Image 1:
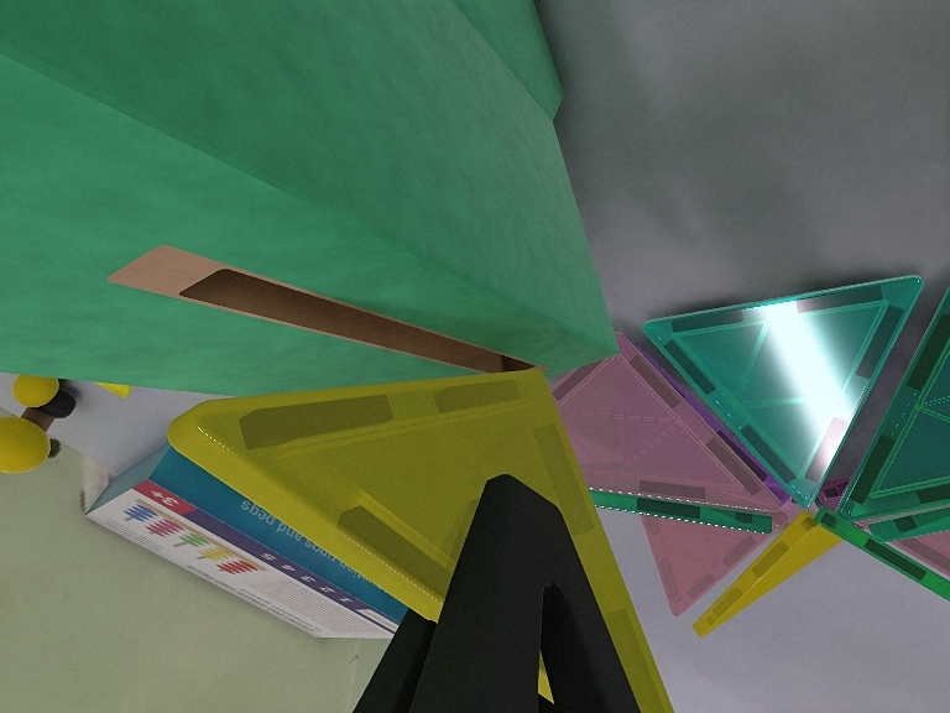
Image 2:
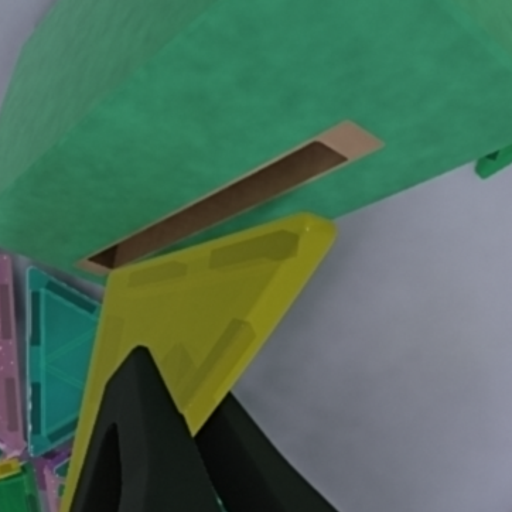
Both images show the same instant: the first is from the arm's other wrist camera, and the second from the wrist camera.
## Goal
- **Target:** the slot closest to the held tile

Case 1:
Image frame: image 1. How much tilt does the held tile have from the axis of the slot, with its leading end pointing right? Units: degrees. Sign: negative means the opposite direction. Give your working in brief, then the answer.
Leading end at [414, 385]
20 mm back along its center line: [462, 524]
If it were straight, that would be at [442, 530]
The difference has a component of 20.5 px right
At about 7.56 px/mm, that's 20.5 / 7.56 = 2.7 mm
Its back end leans asin(2.7 / 20) = 8° that way, so its leading end points left
Answer: -8
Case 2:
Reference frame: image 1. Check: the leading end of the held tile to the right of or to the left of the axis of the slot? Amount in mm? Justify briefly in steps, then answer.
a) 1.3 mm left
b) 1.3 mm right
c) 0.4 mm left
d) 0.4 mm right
Leading end at [414, 385], slot at [415, 341]
Gap along the axis ≈ 7.1 mm
Pushed straight in, it lands at [405, 337]
Its miss has a component of 8.7 px left
Scale that way ≈ 6.91 px/mm
Offset = 8.7 / 6.91 = 1.3 mm
Answer: a
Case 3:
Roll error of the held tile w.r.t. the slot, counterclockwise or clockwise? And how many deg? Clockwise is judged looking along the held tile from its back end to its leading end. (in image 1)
counterclockwise, 5°
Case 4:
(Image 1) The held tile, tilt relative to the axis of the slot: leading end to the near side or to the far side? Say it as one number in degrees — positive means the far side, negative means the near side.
-4
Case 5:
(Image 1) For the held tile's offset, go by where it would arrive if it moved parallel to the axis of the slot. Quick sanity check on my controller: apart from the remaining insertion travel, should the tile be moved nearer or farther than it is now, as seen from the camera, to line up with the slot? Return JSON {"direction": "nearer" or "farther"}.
{"direction": "farther"}
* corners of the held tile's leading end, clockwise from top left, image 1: [163, 419], [196, 399], [541, 367], [517, 378]
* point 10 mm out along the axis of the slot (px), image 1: [428, 407]
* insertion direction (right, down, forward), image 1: [-0.21, -0.94, 0.27]
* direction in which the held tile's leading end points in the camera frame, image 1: [-0.34, -0.92, 0.18]
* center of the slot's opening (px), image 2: [191, 220]
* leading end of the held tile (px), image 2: [196, 251]
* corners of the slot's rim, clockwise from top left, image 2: [85, 259], [316, 139], [349, 159], [112, 269]
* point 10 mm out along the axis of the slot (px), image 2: [183, 269]
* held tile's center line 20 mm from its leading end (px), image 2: [176, 361]
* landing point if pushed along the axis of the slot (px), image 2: [201, 216]
